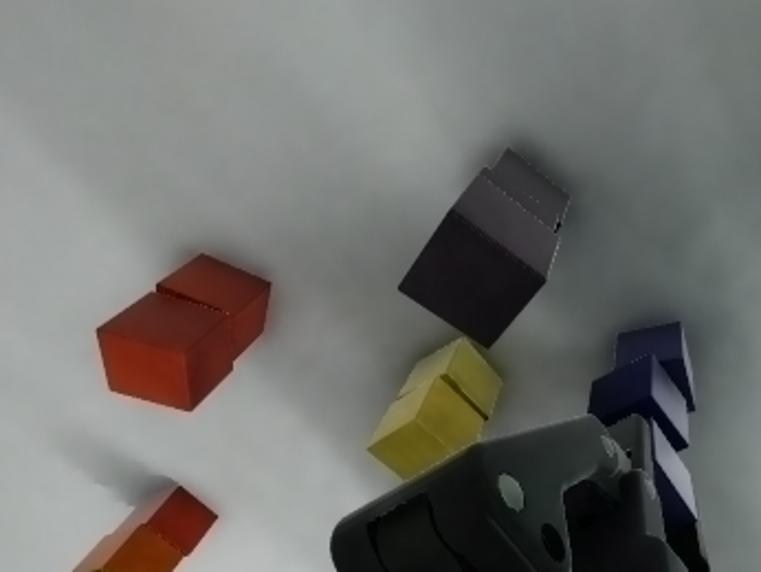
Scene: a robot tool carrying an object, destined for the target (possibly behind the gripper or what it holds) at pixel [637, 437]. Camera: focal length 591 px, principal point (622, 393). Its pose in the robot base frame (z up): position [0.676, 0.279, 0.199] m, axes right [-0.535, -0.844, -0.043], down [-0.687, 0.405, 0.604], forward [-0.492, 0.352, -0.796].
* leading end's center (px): (637, 462)
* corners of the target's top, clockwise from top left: (583, 426), (651, 394), (690, 447), (625, 475)
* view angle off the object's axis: 33°
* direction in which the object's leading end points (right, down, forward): [0.00, -0.44, 0.90]
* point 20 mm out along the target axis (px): (636, 481)
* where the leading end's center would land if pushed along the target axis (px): (637, 447)
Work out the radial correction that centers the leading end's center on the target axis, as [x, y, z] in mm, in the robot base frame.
[4.0, -2.4, 0.0]
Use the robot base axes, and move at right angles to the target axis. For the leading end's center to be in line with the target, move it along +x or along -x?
+x
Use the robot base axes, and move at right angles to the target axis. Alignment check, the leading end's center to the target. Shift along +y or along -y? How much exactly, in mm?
2 mm -y
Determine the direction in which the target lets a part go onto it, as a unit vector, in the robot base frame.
[0.00, 0.00, -1.00]
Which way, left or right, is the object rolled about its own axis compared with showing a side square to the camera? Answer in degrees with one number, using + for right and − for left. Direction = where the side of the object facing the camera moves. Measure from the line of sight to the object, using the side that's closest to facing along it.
-29
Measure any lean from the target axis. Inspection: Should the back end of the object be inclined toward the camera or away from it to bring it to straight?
The back end should be inclined 11° away from the camera.
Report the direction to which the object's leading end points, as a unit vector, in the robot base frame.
[-0.14, 0.14, -0.98]
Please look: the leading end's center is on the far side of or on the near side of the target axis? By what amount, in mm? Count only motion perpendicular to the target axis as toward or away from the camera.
5 mm to the far side
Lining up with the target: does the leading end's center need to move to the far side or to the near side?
near side
